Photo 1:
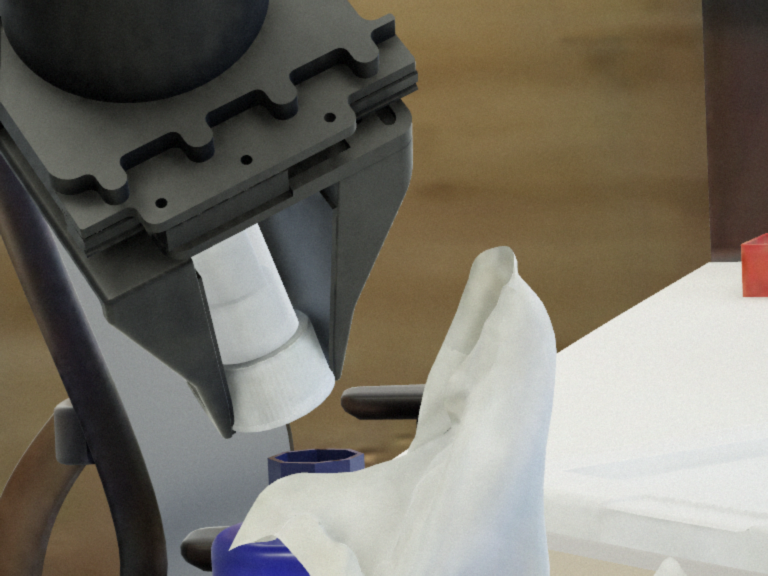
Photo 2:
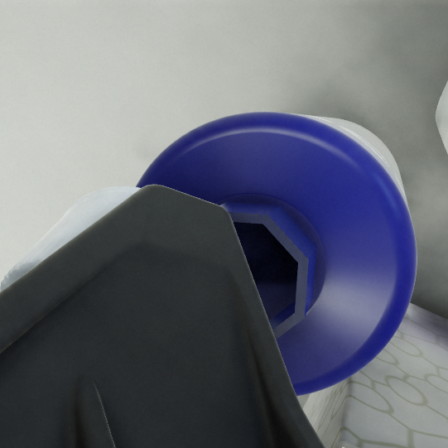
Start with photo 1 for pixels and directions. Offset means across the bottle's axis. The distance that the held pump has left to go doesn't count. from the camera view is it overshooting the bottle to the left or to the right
to the left
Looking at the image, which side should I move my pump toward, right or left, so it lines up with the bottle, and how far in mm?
Right, 7.8 mm
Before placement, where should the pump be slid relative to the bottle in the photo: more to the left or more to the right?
It should be slid more to the right.
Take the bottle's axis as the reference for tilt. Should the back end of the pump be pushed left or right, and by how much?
Right, 18°
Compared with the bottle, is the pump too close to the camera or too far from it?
Too far
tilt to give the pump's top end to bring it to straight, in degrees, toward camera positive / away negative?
-19°
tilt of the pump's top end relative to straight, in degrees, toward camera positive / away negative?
+19°
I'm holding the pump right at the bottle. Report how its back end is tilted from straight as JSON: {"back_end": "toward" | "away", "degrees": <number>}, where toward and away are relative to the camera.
{"back_end": "toward", "degrees": 19}
